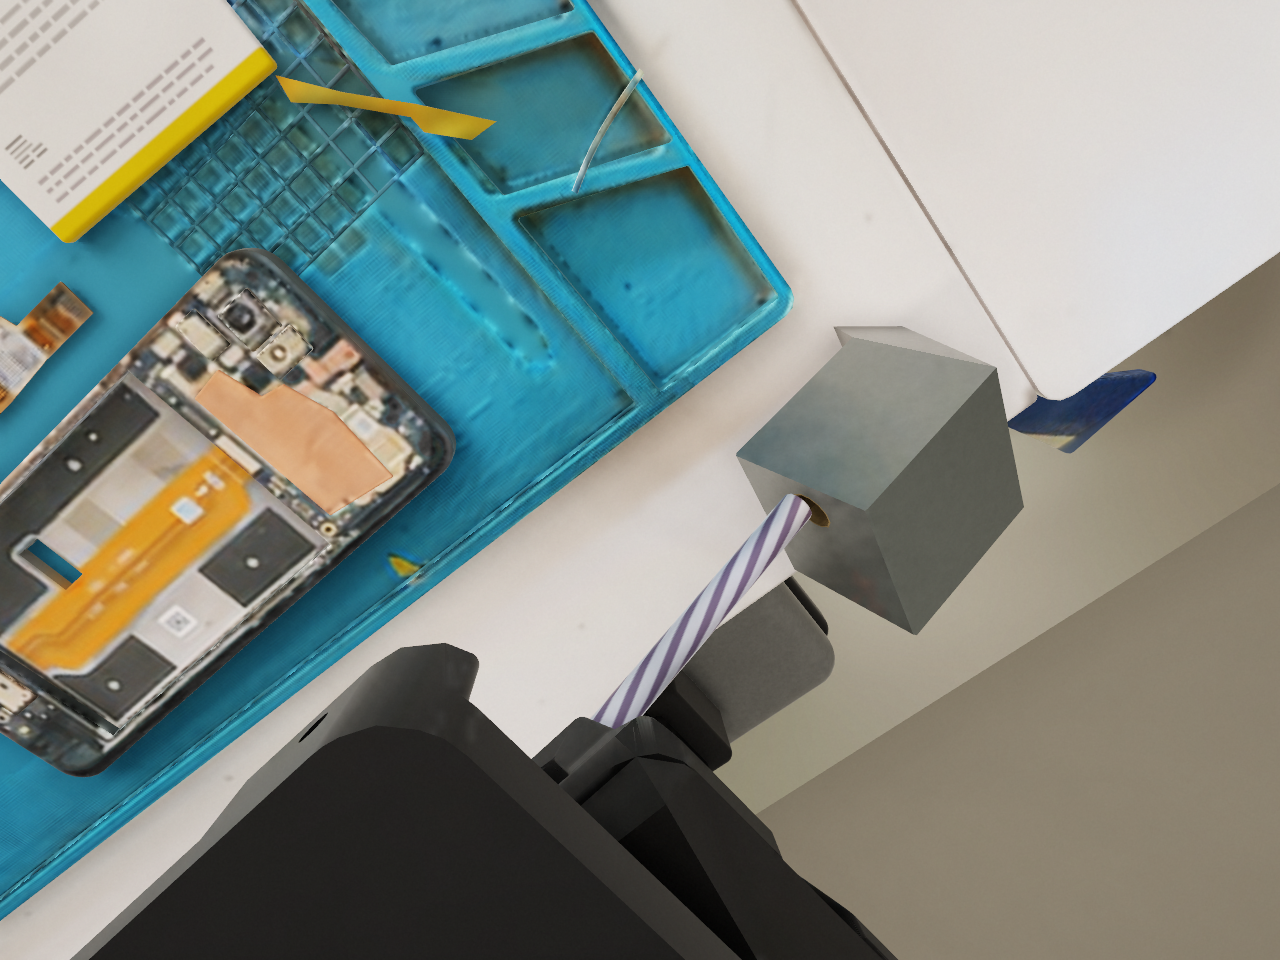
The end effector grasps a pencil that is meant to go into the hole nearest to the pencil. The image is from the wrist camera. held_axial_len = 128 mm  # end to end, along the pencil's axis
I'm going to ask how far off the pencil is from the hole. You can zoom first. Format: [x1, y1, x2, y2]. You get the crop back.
[690, 440, 870, 620]
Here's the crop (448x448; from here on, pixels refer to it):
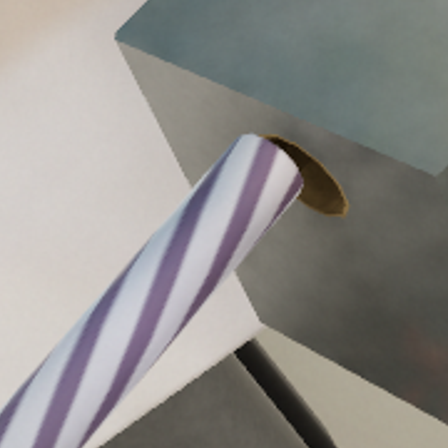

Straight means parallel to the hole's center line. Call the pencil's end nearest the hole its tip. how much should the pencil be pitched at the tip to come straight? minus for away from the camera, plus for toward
+3°

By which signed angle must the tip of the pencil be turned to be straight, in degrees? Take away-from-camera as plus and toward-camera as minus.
-3°

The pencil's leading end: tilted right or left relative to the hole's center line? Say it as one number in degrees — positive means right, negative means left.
-2

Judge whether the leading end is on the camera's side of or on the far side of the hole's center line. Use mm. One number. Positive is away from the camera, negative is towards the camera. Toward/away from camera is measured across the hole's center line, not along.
-3.3

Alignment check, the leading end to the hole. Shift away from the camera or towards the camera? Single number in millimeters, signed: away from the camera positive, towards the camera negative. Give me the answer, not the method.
+3.3

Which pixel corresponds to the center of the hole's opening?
(302, 176)

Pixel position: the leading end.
(271, 161)

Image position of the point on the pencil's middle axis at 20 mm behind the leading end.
(136, 318)

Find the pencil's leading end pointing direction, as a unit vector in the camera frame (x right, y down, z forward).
[0.66, -0.68, 0.31]

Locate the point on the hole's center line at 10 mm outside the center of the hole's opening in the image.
(232, 250)

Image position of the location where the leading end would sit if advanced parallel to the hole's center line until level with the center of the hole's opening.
(287, 144)
